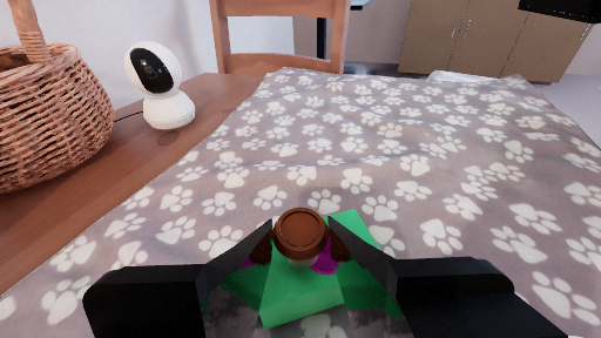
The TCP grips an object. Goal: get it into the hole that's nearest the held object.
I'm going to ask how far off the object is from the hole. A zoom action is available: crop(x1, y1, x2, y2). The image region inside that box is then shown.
crop(230, 140, 380, 290)
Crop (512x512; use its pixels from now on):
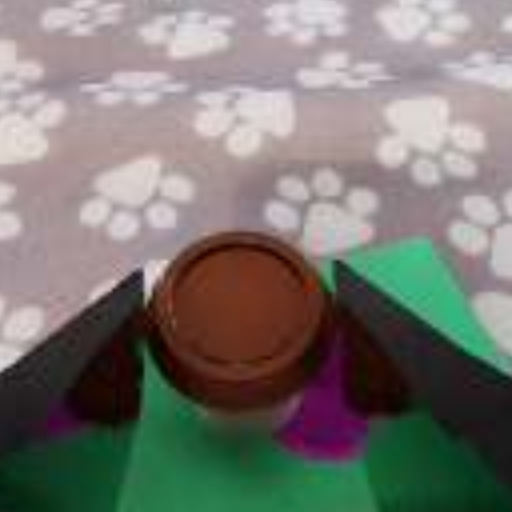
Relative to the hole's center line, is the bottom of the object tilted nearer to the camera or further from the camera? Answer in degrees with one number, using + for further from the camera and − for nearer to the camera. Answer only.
8
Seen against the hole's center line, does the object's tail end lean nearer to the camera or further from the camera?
Nearer
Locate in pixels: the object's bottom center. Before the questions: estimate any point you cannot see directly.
(246, 387)
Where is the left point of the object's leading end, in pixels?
(192, 387)
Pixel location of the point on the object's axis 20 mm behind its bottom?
(241, 336)
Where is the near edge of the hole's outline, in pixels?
(331, 450)
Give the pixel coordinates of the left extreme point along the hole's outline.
(261, 386)
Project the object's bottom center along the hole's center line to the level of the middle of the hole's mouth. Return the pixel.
(247, 395)
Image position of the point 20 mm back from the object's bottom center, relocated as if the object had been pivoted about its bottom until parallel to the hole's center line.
(242, 321)
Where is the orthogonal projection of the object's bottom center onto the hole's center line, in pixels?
(328, 379)
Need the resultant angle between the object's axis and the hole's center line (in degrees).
8
